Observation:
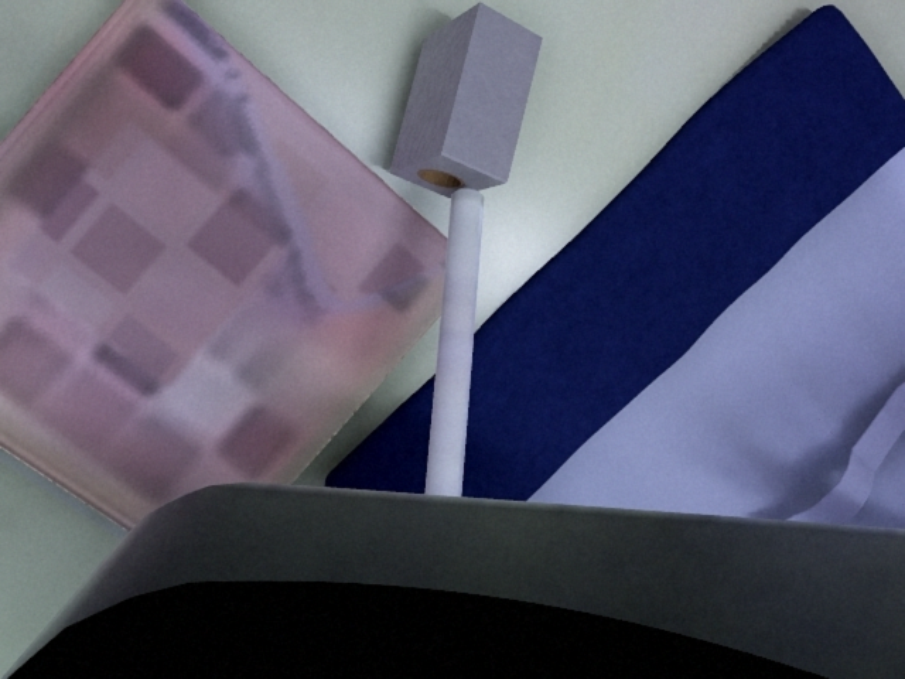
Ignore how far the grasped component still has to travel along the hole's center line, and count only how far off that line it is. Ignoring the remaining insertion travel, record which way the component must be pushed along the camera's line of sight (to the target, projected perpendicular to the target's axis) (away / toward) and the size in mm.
Away, 4.5 mm
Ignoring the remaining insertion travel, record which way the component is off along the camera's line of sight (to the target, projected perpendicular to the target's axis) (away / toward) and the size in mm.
Toward, 4.5 mm
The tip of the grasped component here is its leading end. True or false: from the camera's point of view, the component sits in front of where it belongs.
True
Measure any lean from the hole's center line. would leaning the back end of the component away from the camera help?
yes
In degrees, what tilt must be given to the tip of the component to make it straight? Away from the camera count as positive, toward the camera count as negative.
-9°
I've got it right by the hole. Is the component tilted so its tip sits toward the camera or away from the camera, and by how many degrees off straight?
Tip away from the camera, 9°
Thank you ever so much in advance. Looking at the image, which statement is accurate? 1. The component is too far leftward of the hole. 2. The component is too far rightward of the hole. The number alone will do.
2
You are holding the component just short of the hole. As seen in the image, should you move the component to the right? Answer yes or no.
No
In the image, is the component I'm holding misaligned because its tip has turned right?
No
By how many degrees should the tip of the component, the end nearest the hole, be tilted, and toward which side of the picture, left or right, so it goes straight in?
8° to the right
